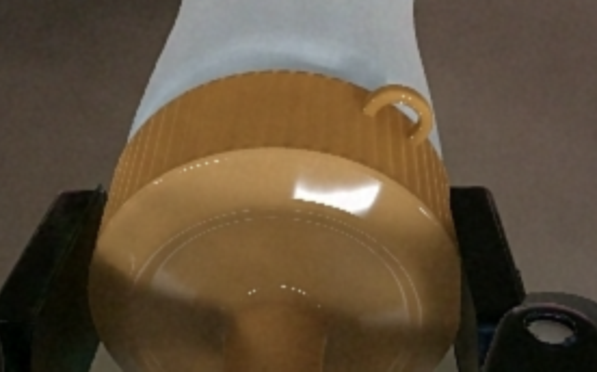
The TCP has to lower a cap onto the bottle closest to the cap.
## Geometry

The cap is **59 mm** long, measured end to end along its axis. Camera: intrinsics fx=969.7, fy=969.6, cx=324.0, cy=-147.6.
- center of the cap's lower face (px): [281, 211]
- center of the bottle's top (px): [282, 194]
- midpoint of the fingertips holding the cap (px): [285, 246]
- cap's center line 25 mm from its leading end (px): [273, 346]
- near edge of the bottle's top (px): [294, 57]
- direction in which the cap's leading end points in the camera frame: [0.00, -0.38, 0.93]
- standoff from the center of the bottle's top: 4.2 mm
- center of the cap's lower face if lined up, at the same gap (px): [280, 212]
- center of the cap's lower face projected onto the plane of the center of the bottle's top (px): [283, 194]

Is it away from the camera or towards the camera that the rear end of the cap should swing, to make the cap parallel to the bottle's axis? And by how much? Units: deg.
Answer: towards, 4°

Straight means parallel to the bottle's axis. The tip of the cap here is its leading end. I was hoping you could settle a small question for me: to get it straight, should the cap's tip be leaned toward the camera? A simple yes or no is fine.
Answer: No

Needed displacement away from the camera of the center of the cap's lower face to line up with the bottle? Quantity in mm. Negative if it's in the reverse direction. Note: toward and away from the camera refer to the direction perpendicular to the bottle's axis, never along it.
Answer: 0.1
